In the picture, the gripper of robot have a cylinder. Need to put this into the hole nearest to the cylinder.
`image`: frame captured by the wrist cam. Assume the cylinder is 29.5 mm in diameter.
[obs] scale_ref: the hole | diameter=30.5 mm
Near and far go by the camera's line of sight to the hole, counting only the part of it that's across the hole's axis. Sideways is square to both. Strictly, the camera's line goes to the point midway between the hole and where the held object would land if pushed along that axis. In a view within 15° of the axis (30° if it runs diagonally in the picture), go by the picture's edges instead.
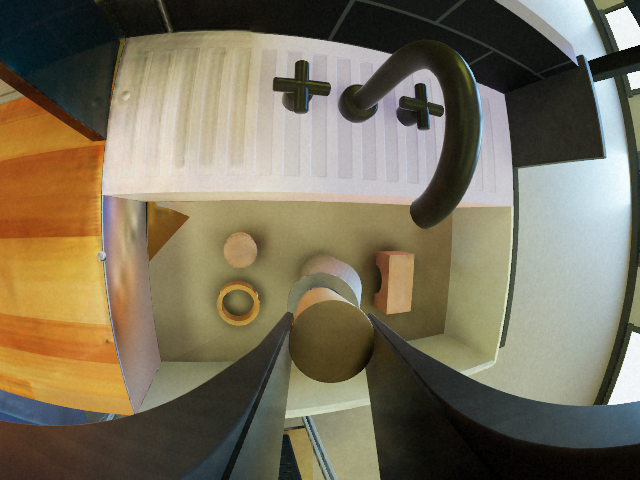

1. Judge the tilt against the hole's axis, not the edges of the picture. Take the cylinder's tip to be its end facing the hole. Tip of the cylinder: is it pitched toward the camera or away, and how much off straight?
Away, 15°

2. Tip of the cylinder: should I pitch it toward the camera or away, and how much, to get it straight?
Toward, 15°

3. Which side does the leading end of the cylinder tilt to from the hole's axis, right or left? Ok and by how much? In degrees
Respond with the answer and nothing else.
left, 6°

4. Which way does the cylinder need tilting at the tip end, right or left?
Right
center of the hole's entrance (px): (322, 308)
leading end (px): (320, 310)
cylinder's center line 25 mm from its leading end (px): (322, 315)
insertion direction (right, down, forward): [0.16, -0.07, 0.98]
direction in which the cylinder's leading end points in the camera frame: [-0.04, 0.12, 0.99]
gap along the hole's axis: 4.2 mm
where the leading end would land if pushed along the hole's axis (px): (321, 308)
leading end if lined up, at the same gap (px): (321, 310)
